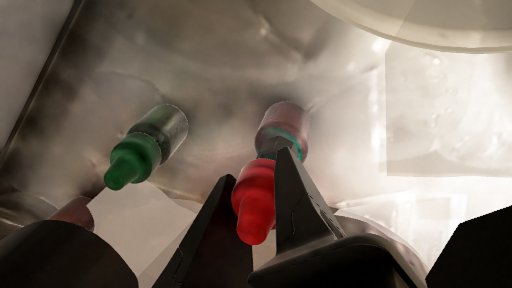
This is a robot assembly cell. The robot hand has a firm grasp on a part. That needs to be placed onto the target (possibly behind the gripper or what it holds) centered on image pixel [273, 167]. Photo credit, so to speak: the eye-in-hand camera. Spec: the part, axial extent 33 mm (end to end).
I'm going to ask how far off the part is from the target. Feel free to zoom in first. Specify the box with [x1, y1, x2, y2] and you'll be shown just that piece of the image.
[180, 118, 350, 288]
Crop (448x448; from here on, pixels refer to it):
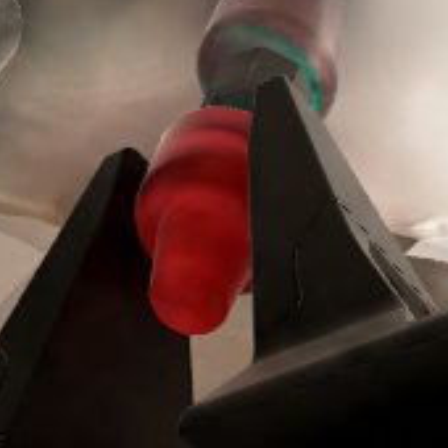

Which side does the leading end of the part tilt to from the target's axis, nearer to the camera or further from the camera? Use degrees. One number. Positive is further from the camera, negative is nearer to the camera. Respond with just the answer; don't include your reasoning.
-0.5

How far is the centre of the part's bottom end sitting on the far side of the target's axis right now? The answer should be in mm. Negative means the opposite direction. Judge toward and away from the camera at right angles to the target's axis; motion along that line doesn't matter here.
-2.0

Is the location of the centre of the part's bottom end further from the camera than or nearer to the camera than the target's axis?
nearer
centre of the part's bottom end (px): (230,172)
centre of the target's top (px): (246,130)
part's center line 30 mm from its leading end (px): (184,292)
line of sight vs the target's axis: 27.6 degrees
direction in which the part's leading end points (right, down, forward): [0.21, -0.39, 0.90]
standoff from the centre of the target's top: 17.3 mm
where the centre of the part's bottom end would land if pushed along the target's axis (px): (251,119)
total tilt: 0.5 degrees
